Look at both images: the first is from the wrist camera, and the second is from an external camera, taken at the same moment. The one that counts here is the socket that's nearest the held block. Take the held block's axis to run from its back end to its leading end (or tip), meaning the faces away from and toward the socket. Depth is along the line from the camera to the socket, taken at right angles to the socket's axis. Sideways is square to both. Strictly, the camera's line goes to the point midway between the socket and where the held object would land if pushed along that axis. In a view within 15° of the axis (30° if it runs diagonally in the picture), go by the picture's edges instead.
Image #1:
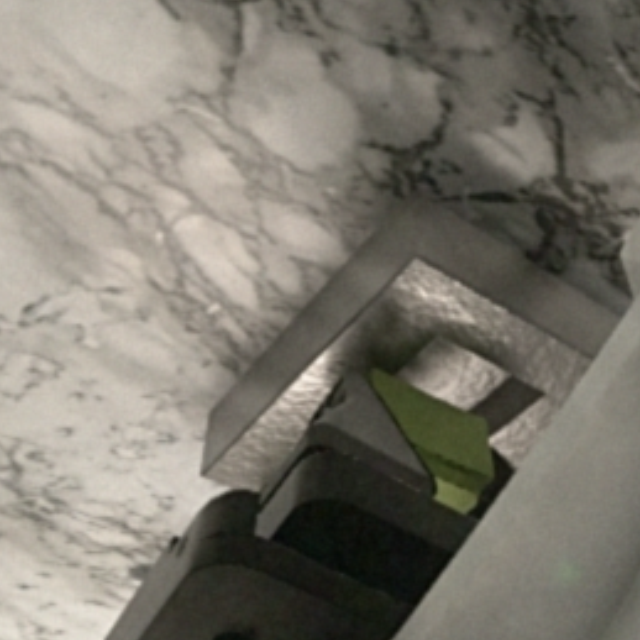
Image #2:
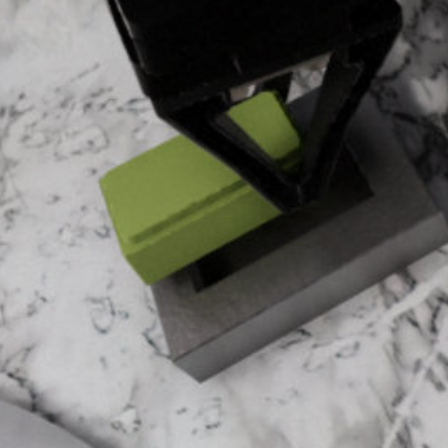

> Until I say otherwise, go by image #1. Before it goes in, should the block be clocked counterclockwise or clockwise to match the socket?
clockwise
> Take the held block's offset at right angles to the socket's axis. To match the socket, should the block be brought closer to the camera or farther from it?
Closer
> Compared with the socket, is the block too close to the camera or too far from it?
Too far
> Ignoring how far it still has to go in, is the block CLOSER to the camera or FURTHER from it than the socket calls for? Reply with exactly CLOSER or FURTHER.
FURTHER
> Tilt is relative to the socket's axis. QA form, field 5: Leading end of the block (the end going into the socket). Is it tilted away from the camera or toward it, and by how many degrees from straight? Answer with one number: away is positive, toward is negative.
6°
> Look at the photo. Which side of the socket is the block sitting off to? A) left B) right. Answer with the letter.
A
